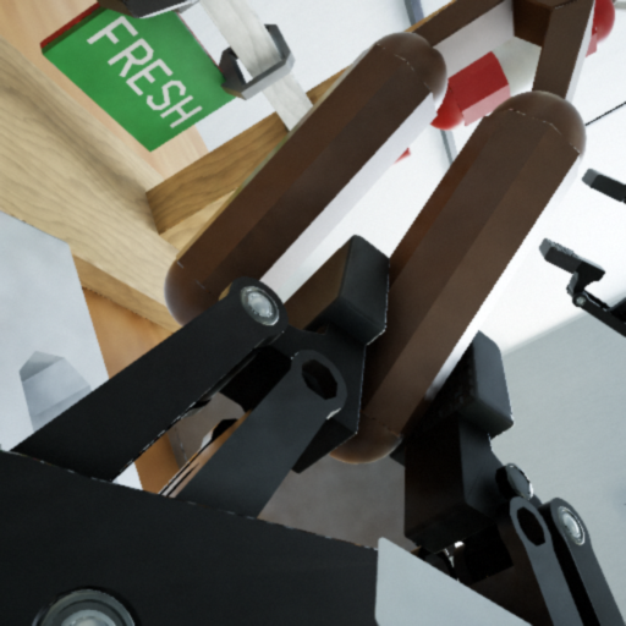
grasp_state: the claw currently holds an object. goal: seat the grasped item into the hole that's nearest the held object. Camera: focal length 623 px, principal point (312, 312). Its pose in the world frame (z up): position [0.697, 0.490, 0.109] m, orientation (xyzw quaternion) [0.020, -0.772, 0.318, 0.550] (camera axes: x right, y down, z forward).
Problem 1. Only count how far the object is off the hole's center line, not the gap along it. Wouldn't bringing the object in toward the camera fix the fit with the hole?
Yes
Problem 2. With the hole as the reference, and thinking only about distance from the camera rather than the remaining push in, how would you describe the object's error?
Further from the camera than the target
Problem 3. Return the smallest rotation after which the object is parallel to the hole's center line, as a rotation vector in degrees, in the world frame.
[-27, -1, 0]
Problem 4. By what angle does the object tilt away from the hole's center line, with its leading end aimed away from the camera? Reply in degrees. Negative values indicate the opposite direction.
-12
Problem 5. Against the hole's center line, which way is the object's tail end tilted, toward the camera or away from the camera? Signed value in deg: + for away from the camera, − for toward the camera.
12
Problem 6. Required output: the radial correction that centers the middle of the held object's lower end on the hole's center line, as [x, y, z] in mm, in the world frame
[2.8, 5.2, 0.0]
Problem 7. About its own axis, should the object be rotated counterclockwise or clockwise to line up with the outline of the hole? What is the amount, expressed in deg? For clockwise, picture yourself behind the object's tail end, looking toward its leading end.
3° counterclockwise
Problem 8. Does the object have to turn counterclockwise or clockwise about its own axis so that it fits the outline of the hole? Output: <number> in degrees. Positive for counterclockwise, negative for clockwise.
3
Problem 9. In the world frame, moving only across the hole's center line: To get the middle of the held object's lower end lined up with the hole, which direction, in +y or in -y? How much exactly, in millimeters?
5.2 mm +y
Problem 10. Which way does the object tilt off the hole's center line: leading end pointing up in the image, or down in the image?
down
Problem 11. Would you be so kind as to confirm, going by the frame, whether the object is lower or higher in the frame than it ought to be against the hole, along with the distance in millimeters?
Higher, 3.3 mm
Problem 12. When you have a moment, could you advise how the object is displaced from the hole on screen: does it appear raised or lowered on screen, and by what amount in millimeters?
Raised, 3.3 mm
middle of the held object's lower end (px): (248, 384)
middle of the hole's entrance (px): (87, 492)
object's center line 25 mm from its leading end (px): (343, 263)
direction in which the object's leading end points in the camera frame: [-0.62, 0.79, -0.04]
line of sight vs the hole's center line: 54°
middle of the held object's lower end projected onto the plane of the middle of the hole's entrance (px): (95, 465)
